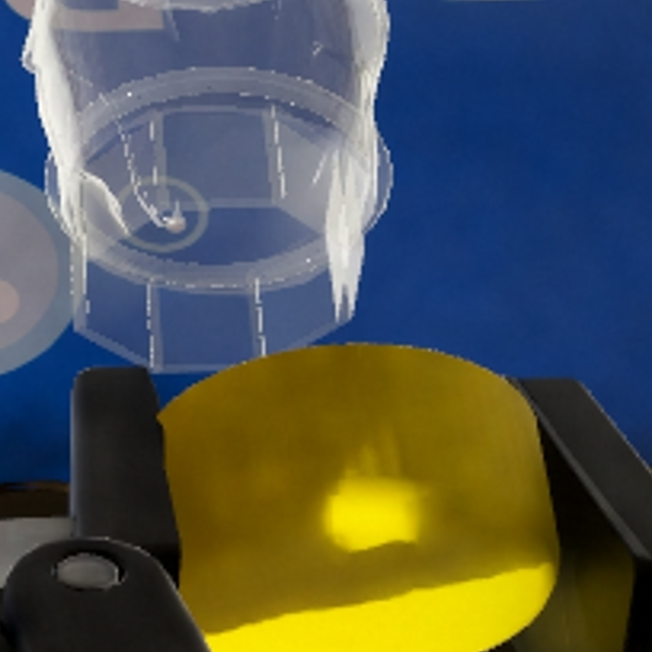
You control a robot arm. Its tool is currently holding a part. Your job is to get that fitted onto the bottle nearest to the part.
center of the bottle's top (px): (214, 291)
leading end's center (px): (335, 449)
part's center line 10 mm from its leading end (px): (347, 547)
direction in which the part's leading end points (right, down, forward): [0.00, -0.85, 0.53]
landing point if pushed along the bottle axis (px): (311, 249)
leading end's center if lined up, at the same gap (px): (231, 487)
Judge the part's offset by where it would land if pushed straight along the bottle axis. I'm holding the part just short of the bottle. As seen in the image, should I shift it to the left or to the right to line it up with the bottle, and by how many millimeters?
To the left, 10 mm
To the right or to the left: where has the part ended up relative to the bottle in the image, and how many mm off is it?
To the right, 10 mm
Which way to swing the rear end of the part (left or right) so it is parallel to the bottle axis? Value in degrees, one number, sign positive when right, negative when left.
0
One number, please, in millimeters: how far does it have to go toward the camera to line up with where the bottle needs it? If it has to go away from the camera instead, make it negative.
-5 mm
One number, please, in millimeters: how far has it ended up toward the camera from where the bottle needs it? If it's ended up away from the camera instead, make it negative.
+5 mm
